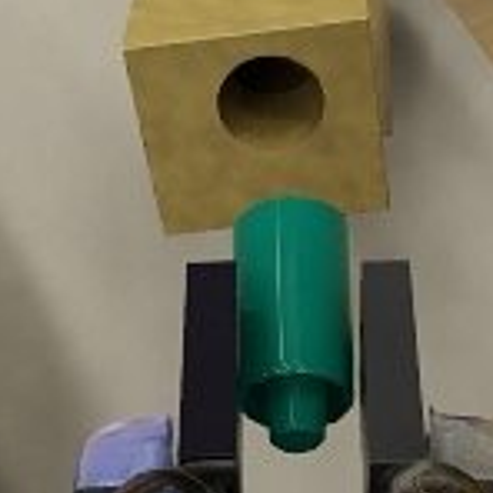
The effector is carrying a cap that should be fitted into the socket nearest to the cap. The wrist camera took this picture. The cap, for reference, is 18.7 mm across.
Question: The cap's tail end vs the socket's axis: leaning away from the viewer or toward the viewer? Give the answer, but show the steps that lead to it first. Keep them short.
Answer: If it were straight, the cap would be seen about 35° from end-on
It's seen about 52° from end-on
Its tail end leans 52 - 35 = 17° away from the viewer, so its leading end points toward the viewer
So: Away

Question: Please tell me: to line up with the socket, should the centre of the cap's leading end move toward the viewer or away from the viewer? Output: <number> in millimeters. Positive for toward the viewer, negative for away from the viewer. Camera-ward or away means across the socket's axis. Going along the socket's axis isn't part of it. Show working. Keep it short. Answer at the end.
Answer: Leading end at (291, 234), socket at (271, 103)
Gap along the axis ≈ 35.5 mm
Pushed straight in, it lands at (288, 122)
Its miss has a component of 18.8 px away from the viewer
Scale that way ≈ 4.77 px/mm
Offset = 18.8 / 4.77 = 3.9 mm
So: 3.9
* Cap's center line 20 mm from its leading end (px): (294, 342)
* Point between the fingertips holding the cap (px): (295, 315)
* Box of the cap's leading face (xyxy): [232, 196, 350, 269]
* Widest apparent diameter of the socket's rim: 108 px
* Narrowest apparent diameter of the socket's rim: 94 px
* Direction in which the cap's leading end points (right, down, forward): [-0.02, -0.73, 0.69]
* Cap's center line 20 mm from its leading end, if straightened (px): (293, 314)
